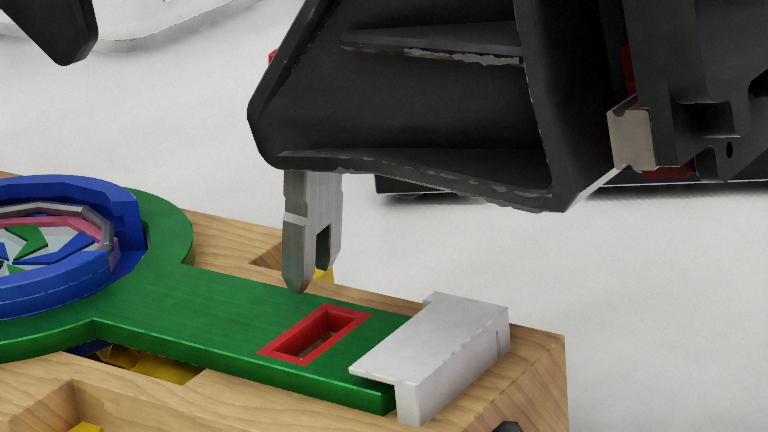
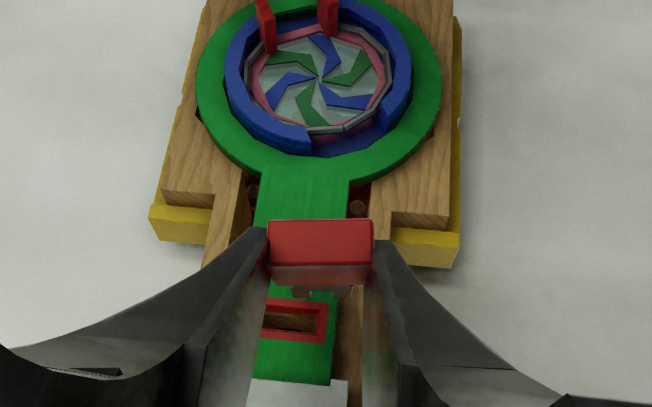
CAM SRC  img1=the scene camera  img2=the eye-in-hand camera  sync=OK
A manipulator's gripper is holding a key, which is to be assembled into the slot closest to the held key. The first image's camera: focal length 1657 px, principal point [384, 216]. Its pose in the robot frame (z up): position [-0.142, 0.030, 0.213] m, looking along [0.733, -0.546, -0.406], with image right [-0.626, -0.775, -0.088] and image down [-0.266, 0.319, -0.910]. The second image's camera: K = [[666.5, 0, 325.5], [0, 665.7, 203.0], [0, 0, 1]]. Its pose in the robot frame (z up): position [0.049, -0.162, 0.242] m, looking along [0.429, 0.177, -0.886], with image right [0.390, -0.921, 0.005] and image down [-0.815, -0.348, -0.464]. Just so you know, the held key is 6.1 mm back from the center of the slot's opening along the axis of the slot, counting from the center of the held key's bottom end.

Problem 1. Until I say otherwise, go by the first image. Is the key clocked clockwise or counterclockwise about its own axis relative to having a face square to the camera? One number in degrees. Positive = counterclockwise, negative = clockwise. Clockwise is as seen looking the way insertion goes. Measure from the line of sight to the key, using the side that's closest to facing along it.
-28
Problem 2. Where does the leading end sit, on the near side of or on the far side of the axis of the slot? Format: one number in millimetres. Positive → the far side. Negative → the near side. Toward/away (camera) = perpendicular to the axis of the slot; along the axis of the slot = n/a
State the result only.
11.7
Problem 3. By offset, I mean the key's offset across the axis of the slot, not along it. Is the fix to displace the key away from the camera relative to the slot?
No
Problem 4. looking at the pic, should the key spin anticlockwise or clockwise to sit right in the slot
clockwise
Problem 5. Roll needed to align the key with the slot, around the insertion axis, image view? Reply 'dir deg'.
cw 7
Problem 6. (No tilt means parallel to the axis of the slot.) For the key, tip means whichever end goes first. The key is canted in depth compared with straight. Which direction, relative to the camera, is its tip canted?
Away from the camera
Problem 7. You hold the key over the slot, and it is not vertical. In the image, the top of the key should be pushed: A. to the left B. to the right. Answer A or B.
A
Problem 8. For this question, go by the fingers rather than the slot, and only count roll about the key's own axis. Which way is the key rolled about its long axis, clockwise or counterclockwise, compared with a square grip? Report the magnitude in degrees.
counterclockwise, 7°
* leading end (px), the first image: [311, 279]
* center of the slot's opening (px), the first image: [315, 333]
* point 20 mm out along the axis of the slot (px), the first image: [304, 241]
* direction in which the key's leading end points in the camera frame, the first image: [-0.05, 0.88, 0.48]
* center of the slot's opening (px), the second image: [286, 319]
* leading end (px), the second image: [321, 291]
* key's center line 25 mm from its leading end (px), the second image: [321, 271]
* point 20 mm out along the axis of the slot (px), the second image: [282, 294]
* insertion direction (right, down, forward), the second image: [0.00, 0.46, 0.89]
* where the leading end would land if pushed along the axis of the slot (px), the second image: [321, 298]
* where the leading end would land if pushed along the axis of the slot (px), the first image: [314, 306]
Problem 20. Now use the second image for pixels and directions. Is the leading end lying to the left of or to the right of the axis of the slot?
right
